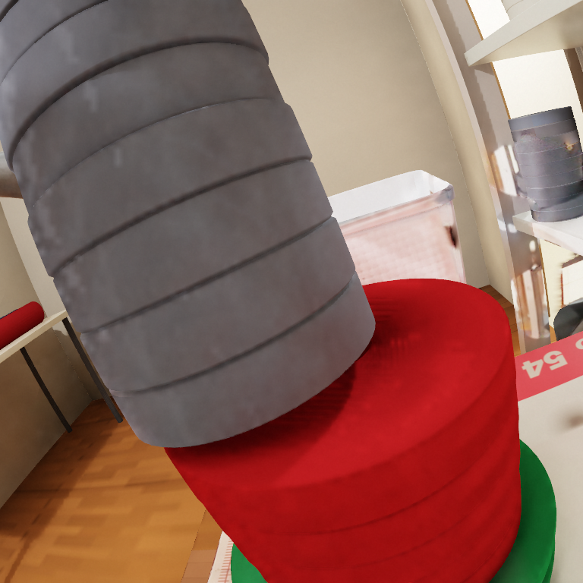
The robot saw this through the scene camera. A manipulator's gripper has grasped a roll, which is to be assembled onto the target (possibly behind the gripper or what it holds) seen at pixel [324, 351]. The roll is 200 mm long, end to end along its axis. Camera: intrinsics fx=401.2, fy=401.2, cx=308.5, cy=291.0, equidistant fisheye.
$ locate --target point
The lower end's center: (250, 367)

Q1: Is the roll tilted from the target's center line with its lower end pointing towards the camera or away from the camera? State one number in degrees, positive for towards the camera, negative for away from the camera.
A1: 4
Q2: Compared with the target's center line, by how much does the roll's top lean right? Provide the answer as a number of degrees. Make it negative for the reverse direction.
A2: -2
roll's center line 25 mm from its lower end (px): (227, 320)
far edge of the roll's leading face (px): (246, 334)
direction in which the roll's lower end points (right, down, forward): [0.38, 0.90, 0.21]
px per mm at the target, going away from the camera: 0.9
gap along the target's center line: 6.9 mm
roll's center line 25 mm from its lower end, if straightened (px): (229, 320)
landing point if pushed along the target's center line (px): (256, 379)
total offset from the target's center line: 34.8 mm
